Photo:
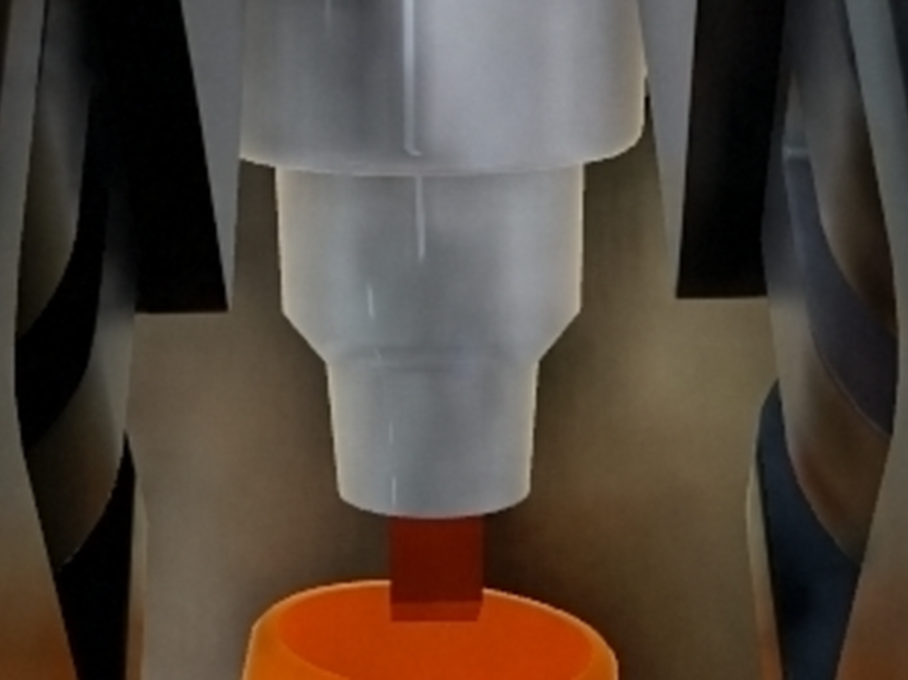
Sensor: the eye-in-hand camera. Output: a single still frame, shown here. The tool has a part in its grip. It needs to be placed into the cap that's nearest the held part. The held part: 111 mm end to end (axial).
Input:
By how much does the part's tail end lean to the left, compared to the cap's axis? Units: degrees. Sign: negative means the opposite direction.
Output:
5
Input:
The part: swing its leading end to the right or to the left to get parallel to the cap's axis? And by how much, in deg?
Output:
left, 5°
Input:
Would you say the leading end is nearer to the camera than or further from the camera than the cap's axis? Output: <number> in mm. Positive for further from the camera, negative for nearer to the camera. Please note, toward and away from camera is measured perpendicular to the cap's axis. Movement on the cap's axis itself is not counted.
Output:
-5.2
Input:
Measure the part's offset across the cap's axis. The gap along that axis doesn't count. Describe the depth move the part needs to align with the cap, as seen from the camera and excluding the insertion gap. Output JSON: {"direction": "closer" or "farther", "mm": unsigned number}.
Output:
{"direction": "farther", "mm": 5.2}
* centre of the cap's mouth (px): [434, 637]
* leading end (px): [435, 635]
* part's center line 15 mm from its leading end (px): [430, 249]
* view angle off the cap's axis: 71°
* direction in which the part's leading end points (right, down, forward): [0.02, 1.00, 0.06]
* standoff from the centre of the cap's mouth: 1.9 mm
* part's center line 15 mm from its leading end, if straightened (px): [464, 249]
